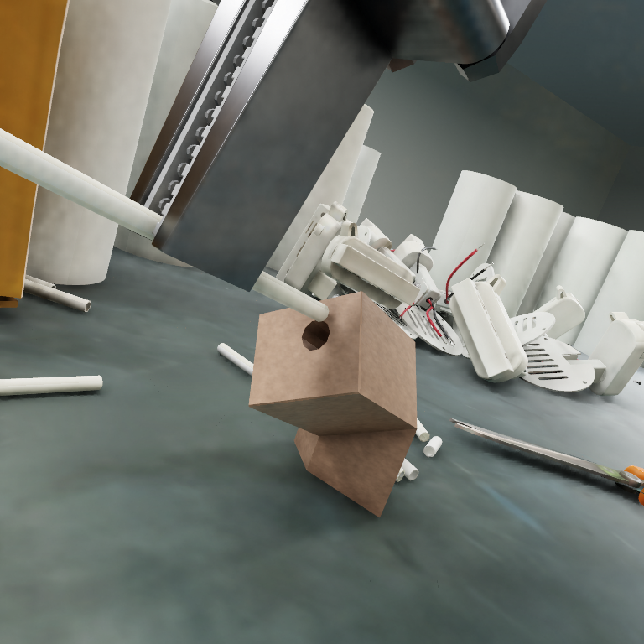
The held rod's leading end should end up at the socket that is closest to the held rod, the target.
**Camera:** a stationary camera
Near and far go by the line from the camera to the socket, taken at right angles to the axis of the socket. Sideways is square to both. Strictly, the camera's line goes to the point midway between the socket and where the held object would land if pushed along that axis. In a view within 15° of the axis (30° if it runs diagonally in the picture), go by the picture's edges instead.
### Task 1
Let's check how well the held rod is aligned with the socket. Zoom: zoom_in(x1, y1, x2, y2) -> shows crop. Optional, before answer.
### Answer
zoom_in(250, 250, 380, 380)
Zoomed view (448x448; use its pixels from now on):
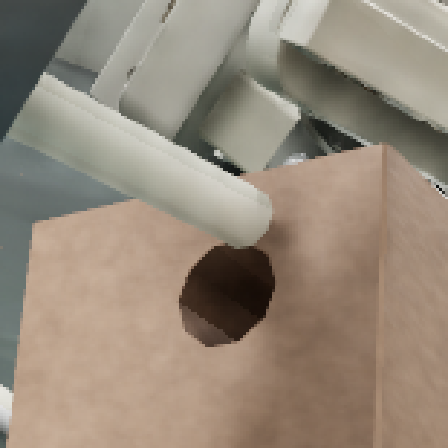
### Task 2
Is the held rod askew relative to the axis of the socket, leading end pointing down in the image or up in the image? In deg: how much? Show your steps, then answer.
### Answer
Leading end at (245, 217)
20 mm back along its center line: (90, 137)
If it were straight, that would be at (106, 108)
The difference has a component of 32.9 px down in the image
At about 13.58 px/mm, that's 32.9 / 13.58 = 2.4 mm
Its tail end leans asin(2.4 / 20) = 7° that way, so its leading end points up in the image
Answer: up, 7°
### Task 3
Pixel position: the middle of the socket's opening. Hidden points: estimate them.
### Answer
(226, 292)
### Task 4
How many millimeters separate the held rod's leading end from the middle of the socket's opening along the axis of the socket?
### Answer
2.6 mm
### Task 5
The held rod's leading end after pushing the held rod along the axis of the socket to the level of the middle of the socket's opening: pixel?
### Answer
(262, 230)
